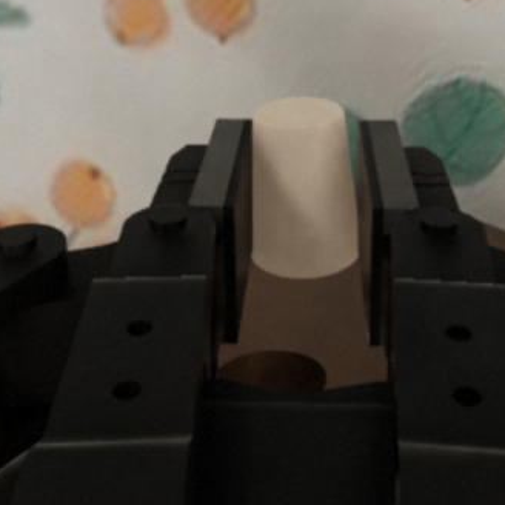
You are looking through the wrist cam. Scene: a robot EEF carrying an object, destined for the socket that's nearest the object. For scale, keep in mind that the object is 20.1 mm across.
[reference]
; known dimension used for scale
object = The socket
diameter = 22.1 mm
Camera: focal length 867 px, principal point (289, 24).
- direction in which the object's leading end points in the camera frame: [0.05, 0.97, 0.26]

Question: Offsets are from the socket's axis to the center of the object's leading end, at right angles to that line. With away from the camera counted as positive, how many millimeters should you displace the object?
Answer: 2.9 mm

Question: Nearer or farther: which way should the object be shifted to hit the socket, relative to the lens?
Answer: Farther
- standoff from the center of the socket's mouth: 26.1 mm
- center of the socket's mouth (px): (268, 380)

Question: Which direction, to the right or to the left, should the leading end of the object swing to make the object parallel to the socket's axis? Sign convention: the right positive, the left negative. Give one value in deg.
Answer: 0
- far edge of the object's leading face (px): (302, 223)
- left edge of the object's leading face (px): (250, 253)
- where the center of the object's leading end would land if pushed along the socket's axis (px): (313, 385)
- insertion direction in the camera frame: [0.05, 0.99, 0.13]
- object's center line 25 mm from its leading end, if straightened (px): (298, 115)
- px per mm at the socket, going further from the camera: 2.8

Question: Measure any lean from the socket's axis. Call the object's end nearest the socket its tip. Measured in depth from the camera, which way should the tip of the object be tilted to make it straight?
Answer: Toward the camera

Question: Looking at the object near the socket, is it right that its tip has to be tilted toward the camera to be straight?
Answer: Yes
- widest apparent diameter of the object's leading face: 111 px
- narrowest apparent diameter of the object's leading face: 56 px
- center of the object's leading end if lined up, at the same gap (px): (260, 246)

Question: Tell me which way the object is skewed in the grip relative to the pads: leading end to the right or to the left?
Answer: right
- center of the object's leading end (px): (305, 250)
